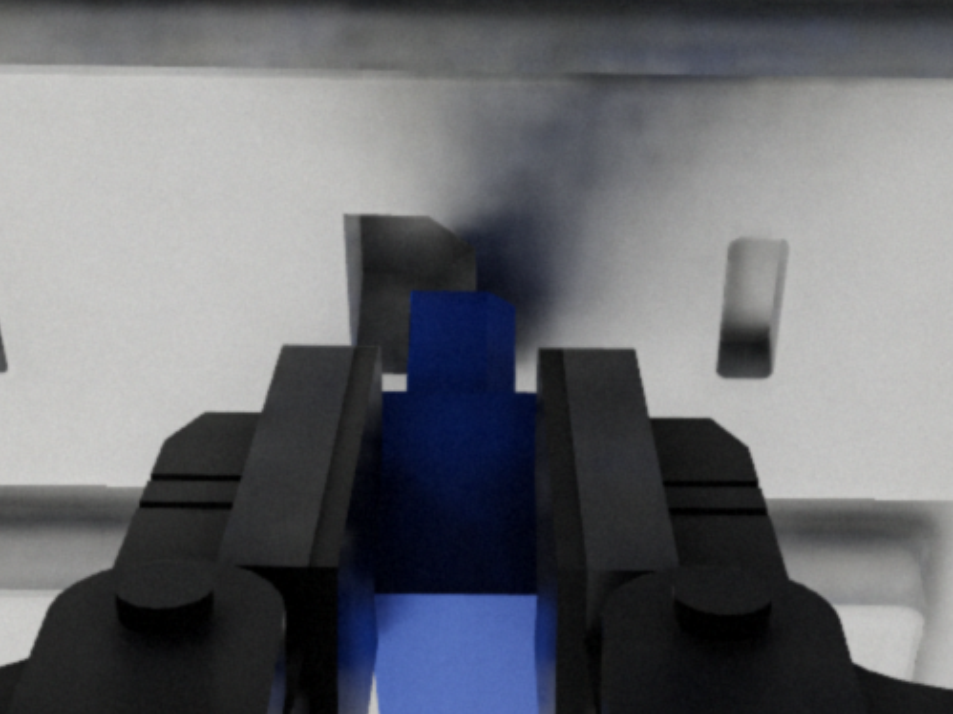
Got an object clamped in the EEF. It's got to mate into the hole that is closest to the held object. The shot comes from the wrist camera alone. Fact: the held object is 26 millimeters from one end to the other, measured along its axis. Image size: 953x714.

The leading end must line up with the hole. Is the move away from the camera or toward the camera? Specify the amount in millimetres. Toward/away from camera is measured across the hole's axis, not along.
2.6 mm toward
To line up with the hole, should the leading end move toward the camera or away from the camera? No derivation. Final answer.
Toward
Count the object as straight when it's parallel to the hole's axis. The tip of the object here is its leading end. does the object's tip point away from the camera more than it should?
no
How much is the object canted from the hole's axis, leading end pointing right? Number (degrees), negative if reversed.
-1
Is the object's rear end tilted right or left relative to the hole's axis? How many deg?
1 deg right
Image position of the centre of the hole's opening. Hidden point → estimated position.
[412, 298]
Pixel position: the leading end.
[464, 349]
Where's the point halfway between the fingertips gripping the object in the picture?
[455, 520]
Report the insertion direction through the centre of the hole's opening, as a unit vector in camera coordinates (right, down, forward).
[0.02, -0.65, 0.76]
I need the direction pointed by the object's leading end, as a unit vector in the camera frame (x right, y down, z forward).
[0.01, -0.75, 0.66]
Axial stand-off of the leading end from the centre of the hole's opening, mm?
2.9 mm
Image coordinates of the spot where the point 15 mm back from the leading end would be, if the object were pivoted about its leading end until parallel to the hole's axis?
[458, 504]
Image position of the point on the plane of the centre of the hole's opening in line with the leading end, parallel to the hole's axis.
[465, 322]
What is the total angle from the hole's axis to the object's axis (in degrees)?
8
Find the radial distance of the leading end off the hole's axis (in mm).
5.1
